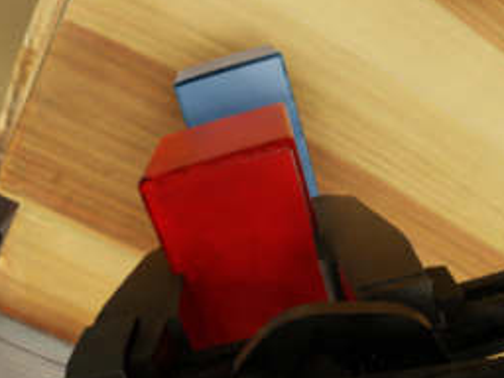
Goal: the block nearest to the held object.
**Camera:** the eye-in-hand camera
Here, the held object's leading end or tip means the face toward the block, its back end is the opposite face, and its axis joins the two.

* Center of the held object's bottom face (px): (258,236)
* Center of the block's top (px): (259,175)
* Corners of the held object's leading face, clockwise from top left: (158,137), (284,100), (342,321), (237,346)
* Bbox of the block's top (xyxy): [170, 50, 336, 285]
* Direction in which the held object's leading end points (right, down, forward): [-0.02, -0.51, 0.86]
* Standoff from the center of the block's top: 19.4 mm
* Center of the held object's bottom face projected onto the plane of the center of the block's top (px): (253,207)
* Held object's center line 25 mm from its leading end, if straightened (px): (267,287)
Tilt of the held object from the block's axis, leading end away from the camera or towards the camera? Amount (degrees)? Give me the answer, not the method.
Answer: Towards, 1.3 degrees
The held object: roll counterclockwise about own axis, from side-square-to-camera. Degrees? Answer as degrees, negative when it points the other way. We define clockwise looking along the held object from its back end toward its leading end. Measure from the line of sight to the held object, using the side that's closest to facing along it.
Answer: 14.3
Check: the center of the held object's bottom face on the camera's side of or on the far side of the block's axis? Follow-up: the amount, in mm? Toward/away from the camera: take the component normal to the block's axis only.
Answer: Far side, 8.7 mm
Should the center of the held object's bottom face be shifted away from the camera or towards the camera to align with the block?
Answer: Towards
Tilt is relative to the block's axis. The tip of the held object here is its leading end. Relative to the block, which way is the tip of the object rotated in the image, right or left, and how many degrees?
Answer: Right, 3.7 degrees
